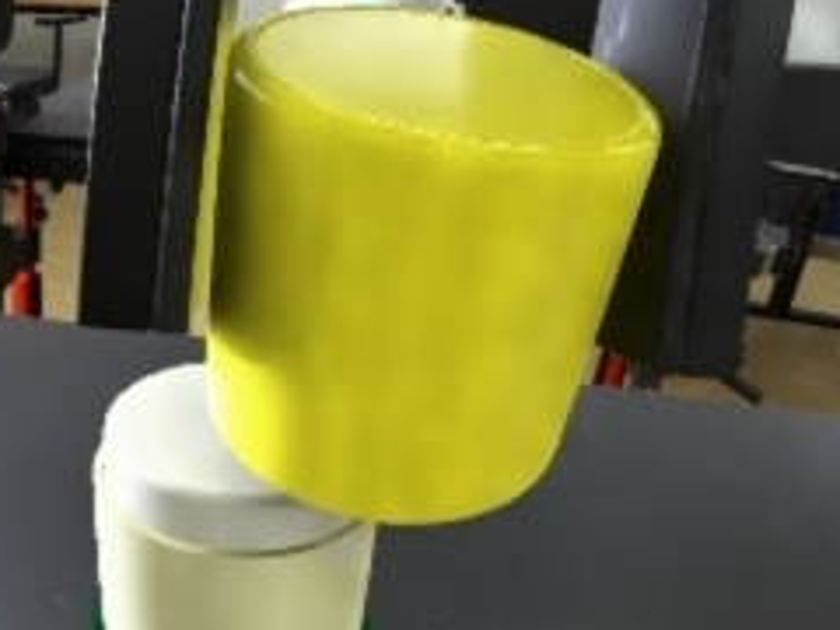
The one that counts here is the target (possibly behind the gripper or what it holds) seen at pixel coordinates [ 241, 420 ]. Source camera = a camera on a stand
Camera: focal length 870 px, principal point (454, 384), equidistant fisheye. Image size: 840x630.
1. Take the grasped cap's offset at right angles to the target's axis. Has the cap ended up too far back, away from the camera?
No
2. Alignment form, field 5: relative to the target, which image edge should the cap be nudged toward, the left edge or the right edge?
Left edge
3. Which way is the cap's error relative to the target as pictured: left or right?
Right
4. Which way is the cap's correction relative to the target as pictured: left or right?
Left
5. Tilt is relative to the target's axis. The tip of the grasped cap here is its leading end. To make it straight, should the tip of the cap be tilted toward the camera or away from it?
The tip should be tilted 12° toward the camera.
